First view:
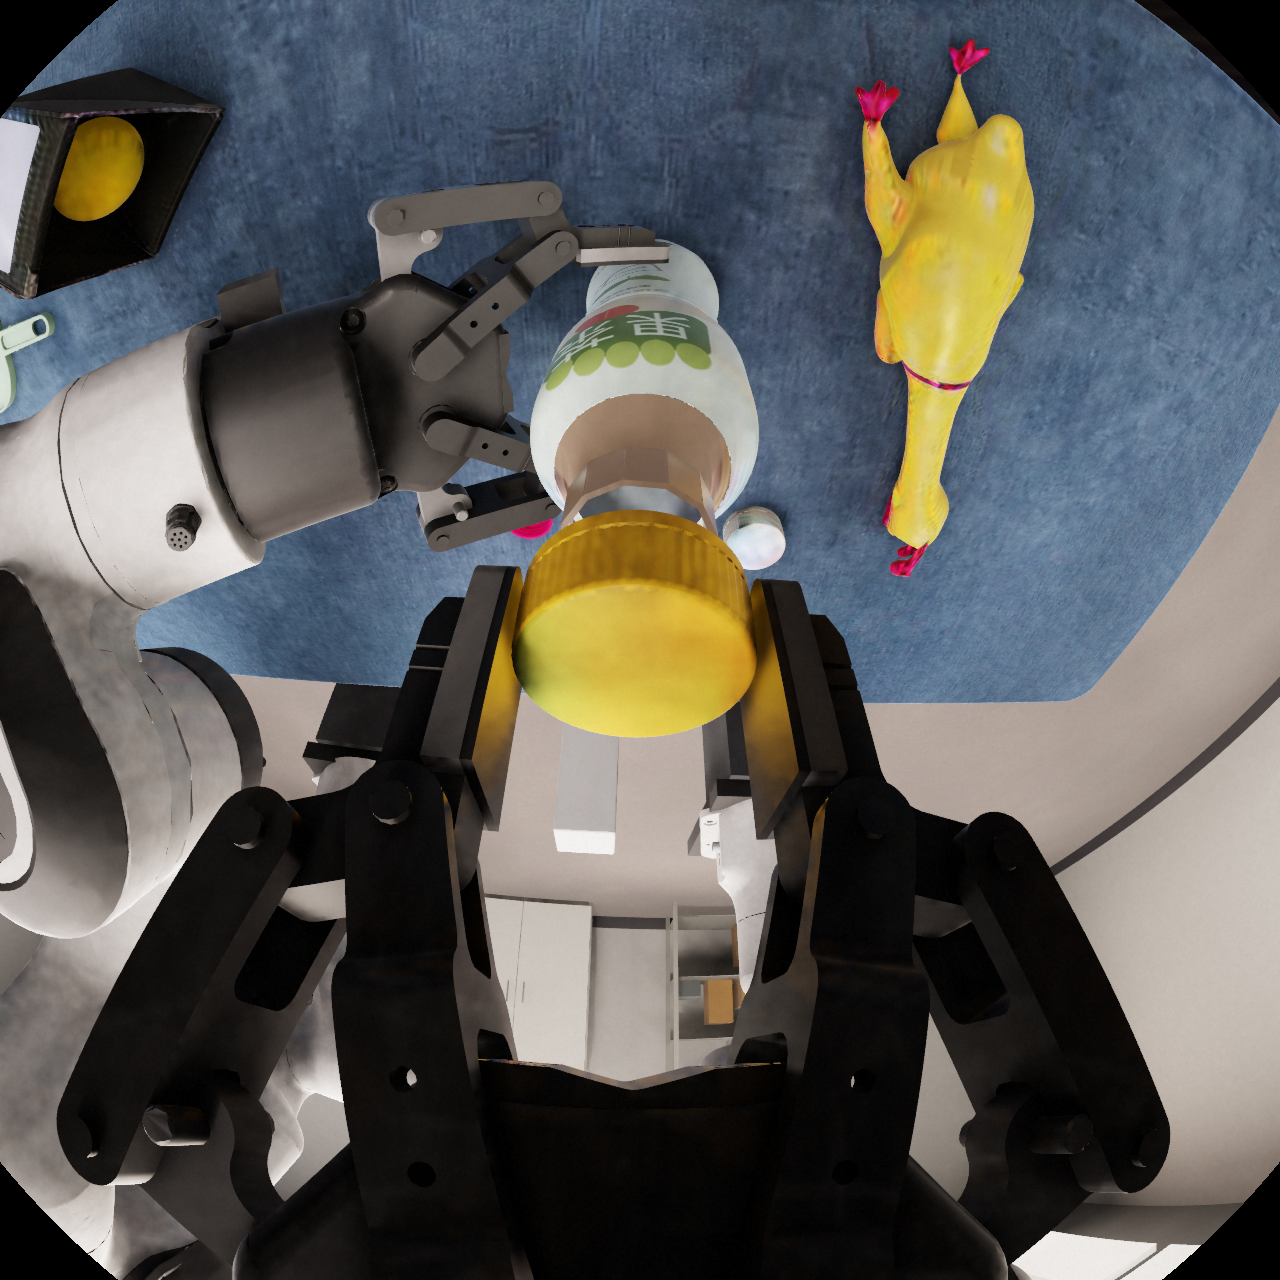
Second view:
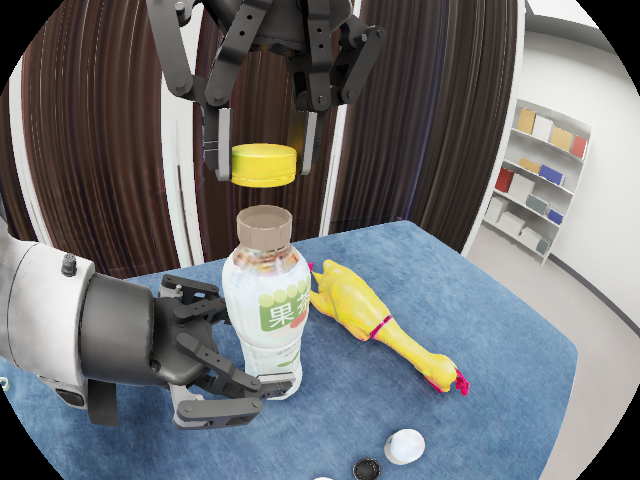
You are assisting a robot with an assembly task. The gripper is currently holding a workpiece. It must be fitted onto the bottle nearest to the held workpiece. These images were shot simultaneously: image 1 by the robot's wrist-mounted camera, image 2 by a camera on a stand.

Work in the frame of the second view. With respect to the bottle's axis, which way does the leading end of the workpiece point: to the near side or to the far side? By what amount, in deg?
0°
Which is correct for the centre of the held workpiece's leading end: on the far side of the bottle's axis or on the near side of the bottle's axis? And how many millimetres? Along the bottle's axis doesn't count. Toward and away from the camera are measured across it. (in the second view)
5.9 mm to the far side
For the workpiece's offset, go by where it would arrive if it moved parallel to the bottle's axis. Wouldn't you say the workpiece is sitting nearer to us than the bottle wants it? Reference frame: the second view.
No
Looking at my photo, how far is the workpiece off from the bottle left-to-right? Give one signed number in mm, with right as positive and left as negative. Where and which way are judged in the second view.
-2.5 mm
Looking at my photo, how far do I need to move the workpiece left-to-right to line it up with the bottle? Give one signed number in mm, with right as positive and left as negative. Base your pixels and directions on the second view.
+2.5 mm
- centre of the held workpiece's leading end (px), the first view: [635, 599]
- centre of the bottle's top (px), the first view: [638, 546]
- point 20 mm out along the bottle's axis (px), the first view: [636, 614]
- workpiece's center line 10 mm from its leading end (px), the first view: [634, 642]
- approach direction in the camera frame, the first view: [0.01, -0.75, 0.66]
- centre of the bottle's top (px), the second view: [264, 216]
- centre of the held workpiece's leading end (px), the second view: [261, 176]
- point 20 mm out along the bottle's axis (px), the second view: [265, 184]
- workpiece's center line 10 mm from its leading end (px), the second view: [261, 160]
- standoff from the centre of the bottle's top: 22.7 mm
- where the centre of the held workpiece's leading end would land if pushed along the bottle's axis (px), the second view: [260, 211]
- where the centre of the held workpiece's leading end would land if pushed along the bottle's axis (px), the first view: [637, 522]
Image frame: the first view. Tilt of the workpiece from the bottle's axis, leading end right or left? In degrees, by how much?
0°
